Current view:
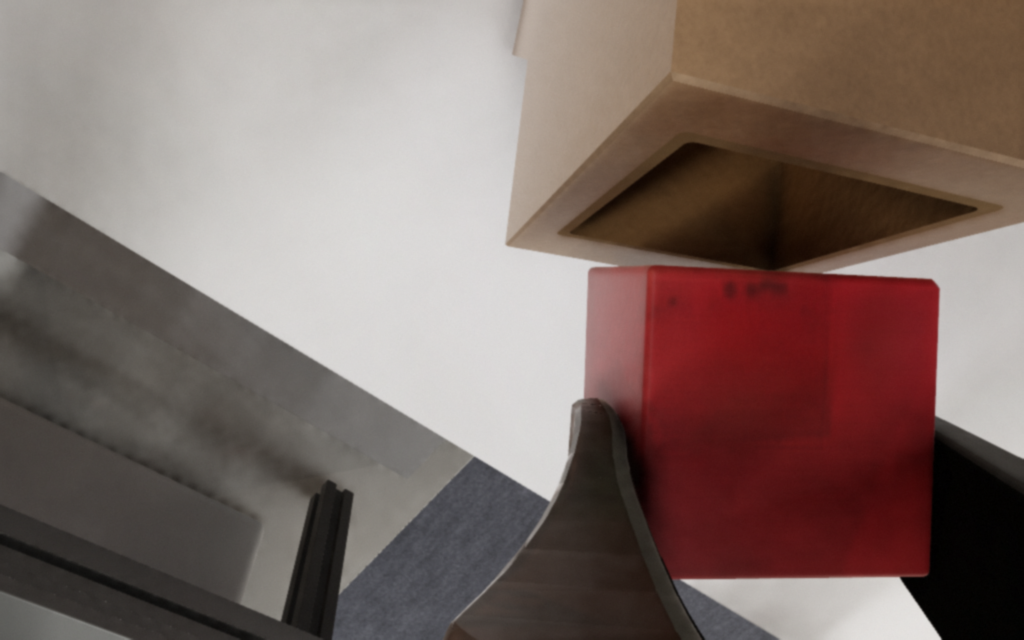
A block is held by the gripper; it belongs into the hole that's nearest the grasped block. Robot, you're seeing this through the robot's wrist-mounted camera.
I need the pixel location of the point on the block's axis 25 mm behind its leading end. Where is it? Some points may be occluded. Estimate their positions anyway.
(729, 394)
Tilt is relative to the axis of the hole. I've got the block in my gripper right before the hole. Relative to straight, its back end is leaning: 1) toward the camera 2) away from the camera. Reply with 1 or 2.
2
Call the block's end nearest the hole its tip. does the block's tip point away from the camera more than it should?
no
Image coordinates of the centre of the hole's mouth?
(741, 223)
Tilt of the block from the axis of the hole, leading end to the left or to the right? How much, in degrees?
Left, 1°
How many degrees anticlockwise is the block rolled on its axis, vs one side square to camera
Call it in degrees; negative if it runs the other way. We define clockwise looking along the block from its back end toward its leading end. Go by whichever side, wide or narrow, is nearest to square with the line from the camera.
-24
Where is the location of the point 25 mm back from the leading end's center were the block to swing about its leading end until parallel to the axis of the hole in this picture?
(726, 396)
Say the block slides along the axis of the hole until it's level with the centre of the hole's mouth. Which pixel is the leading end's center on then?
(738, 227)
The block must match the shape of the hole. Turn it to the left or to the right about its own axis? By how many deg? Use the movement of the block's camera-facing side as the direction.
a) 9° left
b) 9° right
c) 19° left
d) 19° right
b
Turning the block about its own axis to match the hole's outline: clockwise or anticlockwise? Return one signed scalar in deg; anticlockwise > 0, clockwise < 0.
-9
